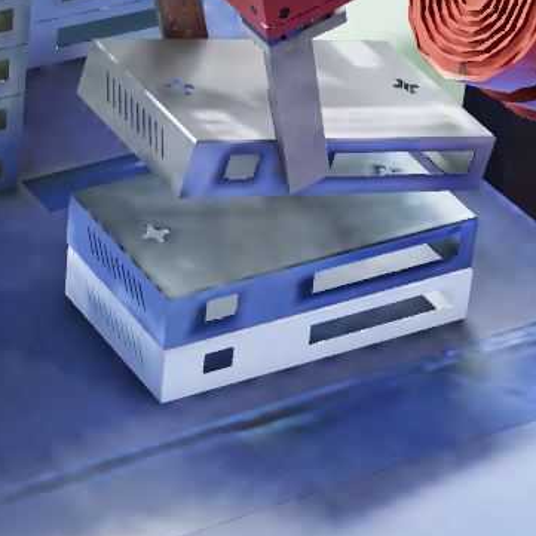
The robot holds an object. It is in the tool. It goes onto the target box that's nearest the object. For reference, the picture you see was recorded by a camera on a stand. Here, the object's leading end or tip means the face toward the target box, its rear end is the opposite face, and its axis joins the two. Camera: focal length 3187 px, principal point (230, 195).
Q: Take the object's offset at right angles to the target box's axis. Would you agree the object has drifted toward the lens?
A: Yes
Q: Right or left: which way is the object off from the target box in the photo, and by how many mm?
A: Left, 1 mm
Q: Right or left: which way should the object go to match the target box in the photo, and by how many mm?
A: Right, 1 mm
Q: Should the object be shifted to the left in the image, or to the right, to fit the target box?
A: It should be shifted to the right.
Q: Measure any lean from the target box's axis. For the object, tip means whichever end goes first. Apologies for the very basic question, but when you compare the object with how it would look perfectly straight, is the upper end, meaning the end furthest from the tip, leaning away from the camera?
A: Yes
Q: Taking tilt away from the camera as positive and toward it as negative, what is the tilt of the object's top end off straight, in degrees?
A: +7°
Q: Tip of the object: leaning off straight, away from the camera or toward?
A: Toward
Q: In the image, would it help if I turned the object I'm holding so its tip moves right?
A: Yes
